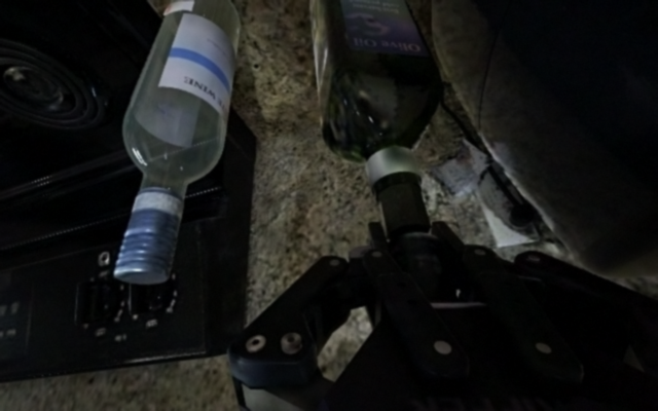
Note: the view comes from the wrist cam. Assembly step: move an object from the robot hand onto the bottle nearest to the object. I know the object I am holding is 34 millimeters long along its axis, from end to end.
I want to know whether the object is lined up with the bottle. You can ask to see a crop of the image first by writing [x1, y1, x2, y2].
[360, 210, 490, 340]
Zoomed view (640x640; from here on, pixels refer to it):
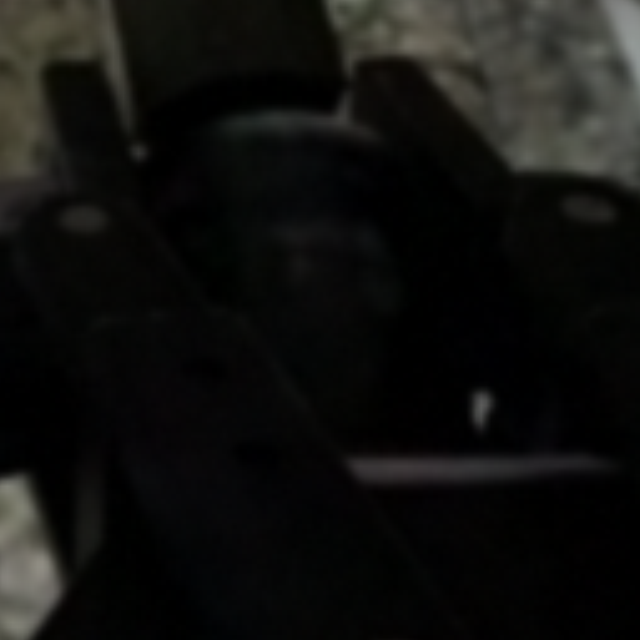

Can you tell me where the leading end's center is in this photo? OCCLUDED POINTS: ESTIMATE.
[256, 198]

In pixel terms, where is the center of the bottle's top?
[236, 115]

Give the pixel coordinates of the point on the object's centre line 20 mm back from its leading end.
[293, 369]

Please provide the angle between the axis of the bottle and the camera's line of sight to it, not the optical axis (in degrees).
67 degrees

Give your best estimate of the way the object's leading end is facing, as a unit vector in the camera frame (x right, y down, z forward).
[0.01, -0.74, 0.68]

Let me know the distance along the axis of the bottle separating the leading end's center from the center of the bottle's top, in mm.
11.0 mm

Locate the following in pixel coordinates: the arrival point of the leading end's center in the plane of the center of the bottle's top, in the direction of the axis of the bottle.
[233, 107]

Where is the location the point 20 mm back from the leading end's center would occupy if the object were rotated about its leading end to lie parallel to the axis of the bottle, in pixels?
[301, 383]

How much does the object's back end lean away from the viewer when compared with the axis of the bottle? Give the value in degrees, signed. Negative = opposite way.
-13

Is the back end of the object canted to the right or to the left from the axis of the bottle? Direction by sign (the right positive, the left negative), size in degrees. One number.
-1
